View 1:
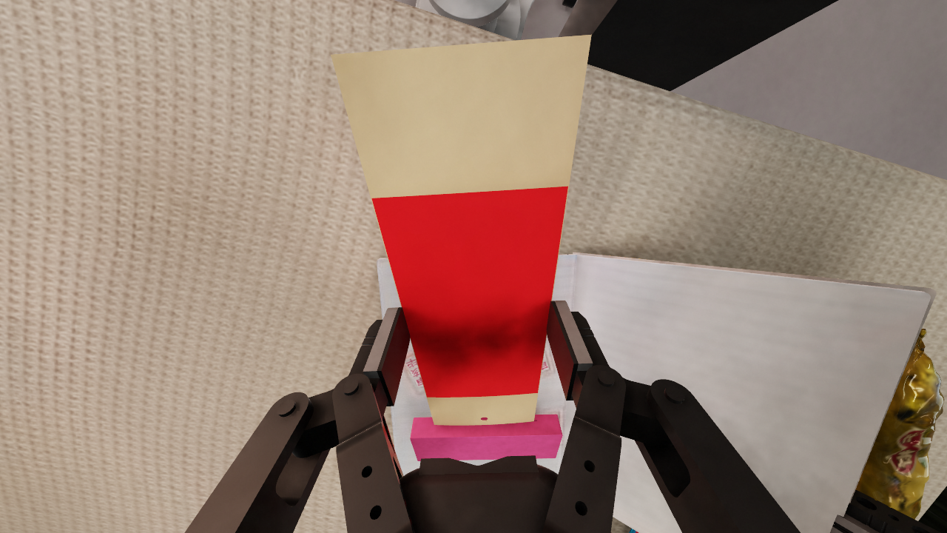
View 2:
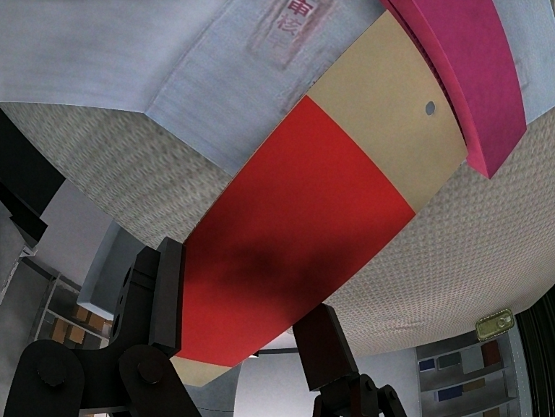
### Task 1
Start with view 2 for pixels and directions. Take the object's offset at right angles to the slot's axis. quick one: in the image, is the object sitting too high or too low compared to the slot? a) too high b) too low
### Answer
b
